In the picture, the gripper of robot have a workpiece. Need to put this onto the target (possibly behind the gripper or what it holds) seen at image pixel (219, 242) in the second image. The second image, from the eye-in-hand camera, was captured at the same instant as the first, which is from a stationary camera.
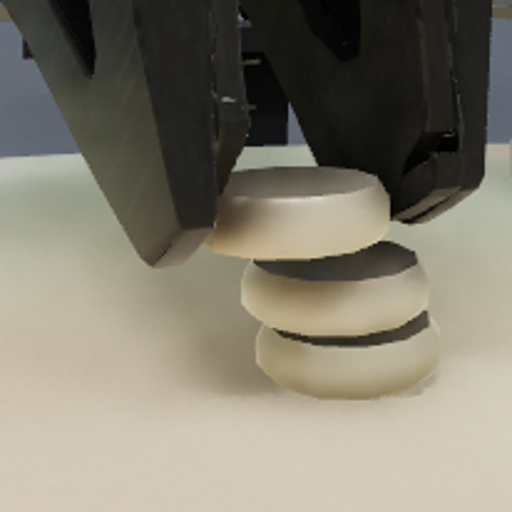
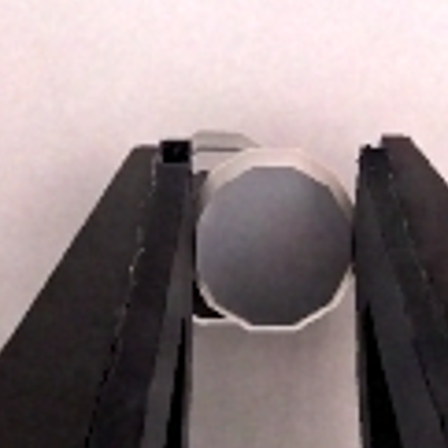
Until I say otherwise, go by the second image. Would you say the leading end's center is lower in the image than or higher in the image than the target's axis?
Higher
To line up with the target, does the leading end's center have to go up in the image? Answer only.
No
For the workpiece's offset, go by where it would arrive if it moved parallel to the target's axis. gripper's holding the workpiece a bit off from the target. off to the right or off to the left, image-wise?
to the right
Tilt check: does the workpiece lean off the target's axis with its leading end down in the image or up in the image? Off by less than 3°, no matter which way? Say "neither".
neither
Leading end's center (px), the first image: (290, 236)
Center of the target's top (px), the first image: (335, 257)
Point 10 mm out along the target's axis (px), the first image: (336, 140)
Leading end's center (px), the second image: (272, 231)
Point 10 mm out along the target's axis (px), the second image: (215, 274)
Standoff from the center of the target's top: 3 mm
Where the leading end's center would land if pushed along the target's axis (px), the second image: (271, 223)
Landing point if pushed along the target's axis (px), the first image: (291, 270)
